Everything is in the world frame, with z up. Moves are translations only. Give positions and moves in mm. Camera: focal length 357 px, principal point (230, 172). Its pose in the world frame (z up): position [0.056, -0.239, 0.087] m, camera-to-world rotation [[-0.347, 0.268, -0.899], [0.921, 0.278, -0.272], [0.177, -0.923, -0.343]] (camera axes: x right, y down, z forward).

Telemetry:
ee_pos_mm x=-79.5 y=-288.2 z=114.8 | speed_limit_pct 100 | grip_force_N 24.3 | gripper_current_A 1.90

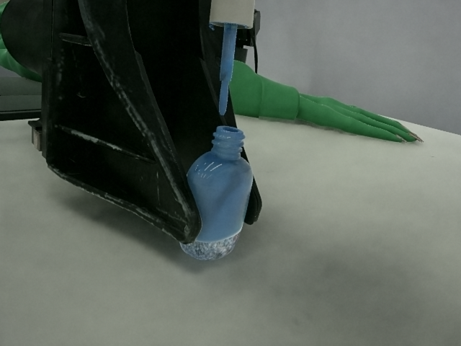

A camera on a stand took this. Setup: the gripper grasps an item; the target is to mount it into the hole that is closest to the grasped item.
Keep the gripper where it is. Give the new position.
x=-79.5 y=-288.2 z=114.8
